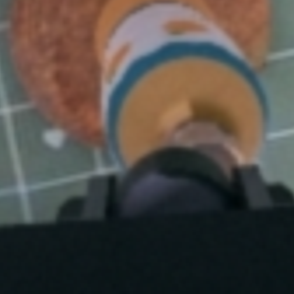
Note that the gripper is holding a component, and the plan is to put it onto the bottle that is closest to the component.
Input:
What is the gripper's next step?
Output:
Tilt the component's rear end 4.3 degrees right, pivoting on its leading end. Shift the component 11.0 mm right and 17.9 mm to the far side. Then slide it straight on.
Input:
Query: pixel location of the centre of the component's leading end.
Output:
(175, 198)
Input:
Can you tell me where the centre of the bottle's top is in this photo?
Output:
(207, 173)
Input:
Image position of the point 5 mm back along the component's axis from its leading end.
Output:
(175, 207)
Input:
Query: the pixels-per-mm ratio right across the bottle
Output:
3.1
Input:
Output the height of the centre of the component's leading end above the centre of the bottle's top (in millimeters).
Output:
44.7 mm
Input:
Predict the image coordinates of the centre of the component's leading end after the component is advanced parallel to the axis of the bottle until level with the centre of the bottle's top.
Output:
(158, 134)
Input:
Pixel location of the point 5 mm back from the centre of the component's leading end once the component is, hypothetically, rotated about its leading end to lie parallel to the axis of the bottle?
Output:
(177, 207)
